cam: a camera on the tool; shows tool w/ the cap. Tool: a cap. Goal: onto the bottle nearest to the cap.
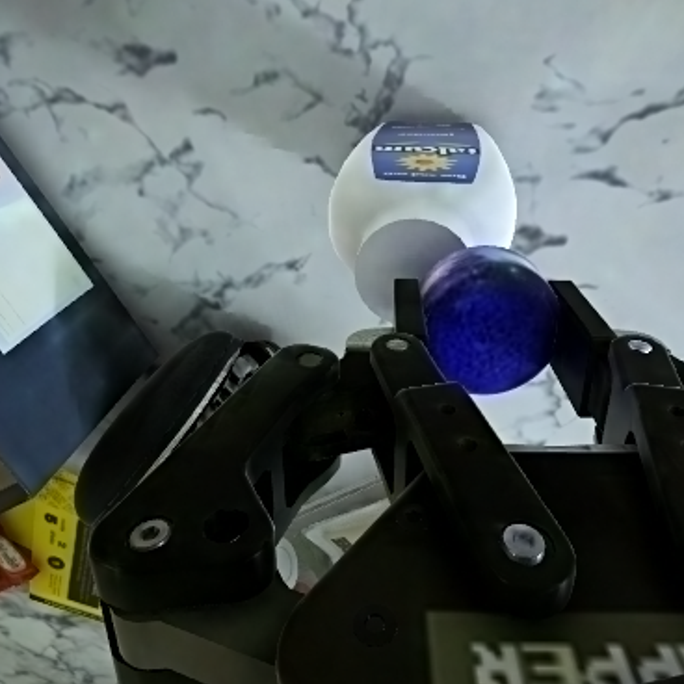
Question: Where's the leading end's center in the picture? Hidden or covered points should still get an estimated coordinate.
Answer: (480, 309)

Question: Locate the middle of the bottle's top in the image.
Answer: (413, 275)

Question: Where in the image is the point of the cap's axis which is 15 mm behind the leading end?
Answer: (489, 333)

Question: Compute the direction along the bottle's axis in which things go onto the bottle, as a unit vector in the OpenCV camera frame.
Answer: [0.11, -0.41, 0.90]

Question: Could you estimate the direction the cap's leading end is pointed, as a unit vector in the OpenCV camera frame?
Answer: [-0.02, -0.36, 0.93]

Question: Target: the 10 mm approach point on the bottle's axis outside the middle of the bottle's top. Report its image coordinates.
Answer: (411, 290)

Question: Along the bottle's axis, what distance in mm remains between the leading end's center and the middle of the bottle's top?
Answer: 7.9 mm

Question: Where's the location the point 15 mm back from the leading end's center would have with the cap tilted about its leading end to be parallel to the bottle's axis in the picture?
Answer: (482, 336)

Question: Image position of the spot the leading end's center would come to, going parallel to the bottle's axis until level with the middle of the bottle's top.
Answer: (478, 297)

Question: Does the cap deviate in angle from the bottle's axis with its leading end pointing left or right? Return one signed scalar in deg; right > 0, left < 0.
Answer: -7.0

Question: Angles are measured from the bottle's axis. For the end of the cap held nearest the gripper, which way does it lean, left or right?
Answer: right

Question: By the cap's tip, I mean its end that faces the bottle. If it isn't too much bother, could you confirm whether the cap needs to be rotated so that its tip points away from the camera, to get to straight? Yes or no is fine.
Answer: No

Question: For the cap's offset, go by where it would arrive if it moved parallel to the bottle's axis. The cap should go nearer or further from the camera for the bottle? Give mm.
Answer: Nearer, 7.0 mm.
